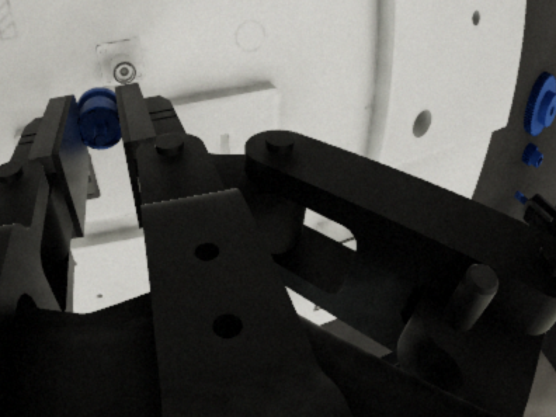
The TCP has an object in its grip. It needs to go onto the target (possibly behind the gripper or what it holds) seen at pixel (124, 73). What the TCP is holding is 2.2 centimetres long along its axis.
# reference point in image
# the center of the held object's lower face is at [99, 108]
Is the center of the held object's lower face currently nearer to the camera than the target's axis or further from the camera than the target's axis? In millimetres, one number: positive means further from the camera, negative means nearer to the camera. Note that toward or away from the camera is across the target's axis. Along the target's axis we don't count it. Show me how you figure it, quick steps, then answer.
Leading end at [99, 108], target at [124, 73]
Gap along the axis ≈ 21.7 mm
Pushed straight on, it lands at [98, 86]
Its miss has a component of 8.2 px further from the camera
Scale that way ≈ 2.6 px/mm
Offset = 8.2 / 2.6 = 3.2 mm
Final answer: +3.2

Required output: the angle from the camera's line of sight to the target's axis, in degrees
17

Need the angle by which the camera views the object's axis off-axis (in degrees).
22

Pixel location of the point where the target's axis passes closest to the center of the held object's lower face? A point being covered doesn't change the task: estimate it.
[131, 92]
